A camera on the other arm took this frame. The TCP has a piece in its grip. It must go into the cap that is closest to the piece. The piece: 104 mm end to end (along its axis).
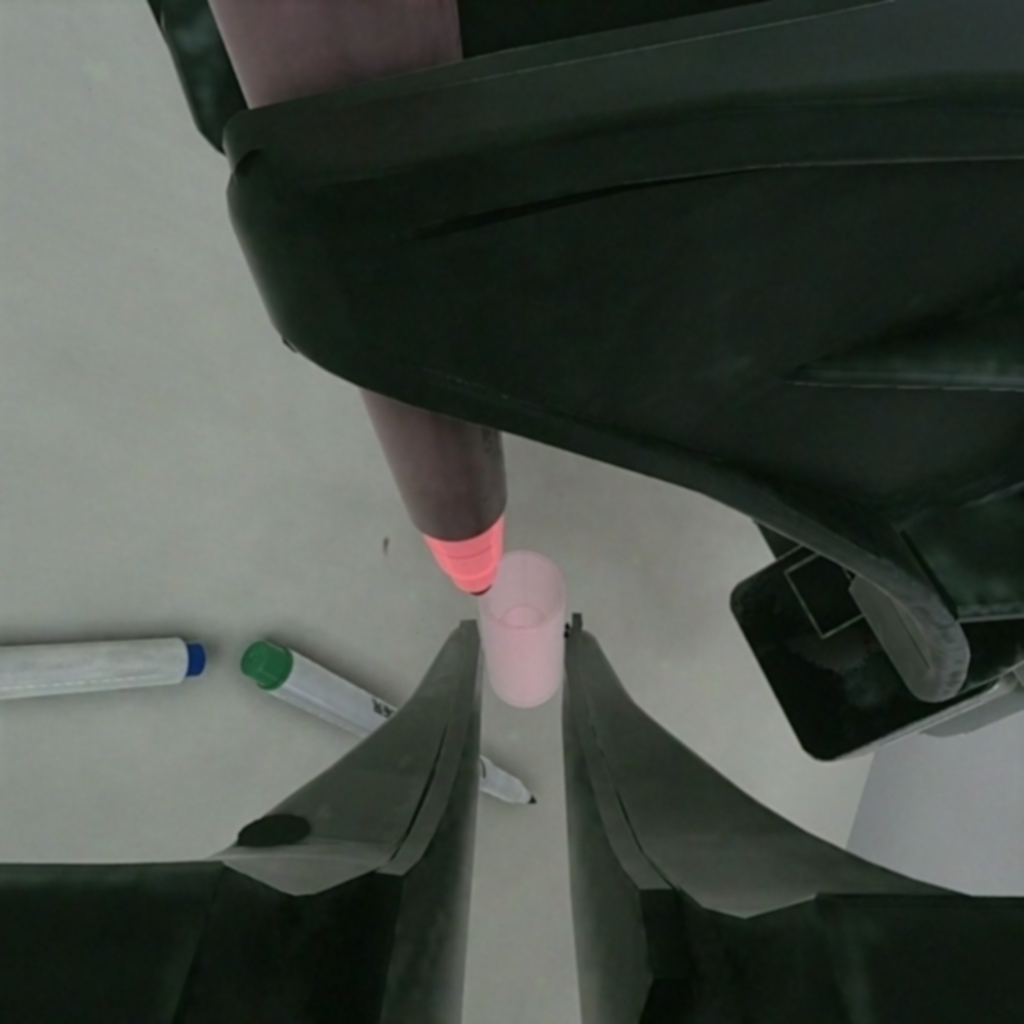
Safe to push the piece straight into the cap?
Not yet. Move the piece 6 mm right. Then guide it straight in.
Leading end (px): [480, 589]
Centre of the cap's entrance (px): [521, 589]
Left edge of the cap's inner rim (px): [483, 594]
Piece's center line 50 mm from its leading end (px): [426, 357]
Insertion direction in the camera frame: [0.03, 0.47, 0.88]
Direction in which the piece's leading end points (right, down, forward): [0.05, 0.47, 0.88]
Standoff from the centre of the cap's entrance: 3 mm
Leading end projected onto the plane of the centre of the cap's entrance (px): [482, 597]
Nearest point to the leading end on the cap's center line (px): [520, 581]
